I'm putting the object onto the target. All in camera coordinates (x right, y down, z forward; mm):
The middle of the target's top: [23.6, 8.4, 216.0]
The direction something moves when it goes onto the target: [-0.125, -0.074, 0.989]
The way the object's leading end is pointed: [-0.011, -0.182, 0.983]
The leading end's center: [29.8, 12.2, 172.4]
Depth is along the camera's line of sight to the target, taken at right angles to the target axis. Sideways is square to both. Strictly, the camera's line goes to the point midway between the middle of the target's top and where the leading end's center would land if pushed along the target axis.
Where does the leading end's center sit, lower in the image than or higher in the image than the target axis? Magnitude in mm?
lower, 0.2 mm
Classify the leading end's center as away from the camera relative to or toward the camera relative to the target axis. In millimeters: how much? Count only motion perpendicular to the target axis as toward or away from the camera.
away, 0.9 mm
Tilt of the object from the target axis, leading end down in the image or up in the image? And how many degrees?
up, 8°
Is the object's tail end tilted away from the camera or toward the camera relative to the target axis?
toward
